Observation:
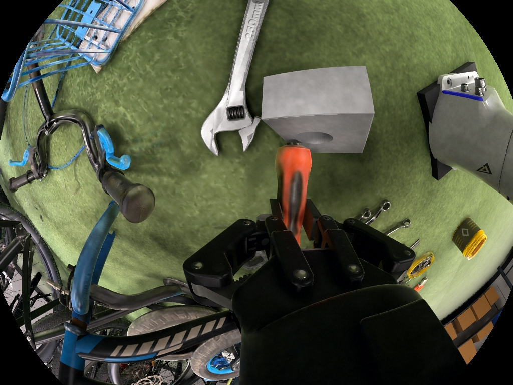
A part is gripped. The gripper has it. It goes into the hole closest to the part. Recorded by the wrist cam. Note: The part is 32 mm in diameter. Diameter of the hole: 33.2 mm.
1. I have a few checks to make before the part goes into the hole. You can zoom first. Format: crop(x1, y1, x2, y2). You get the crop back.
crop(210, 70, 380, 240)
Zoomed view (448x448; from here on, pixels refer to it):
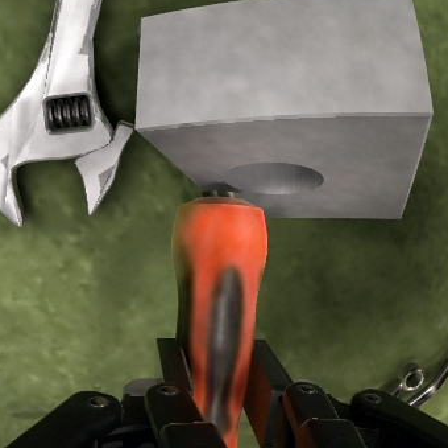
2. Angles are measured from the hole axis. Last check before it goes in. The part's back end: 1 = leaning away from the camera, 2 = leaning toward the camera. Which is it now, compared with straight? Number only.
1
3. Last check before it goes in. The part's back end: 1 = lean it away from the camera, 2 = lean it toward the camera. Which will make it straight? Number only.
2
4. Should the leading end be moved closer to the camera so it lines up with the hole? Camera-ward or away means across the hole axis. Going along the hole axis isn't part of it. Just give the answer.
Yes
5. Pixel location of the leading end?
(220, 193)
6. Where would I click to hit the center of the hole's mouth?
(273, 179)
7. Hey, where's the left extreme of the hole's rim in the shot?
(223, 178)
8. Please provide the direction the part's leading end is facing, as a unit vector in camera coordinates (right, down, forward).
[0.03, -0.99, -0.13]
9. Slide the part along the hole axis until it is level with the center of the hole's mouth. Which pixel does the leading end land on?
(221, 181)
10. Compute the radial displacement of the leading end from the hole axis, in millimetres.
17.8
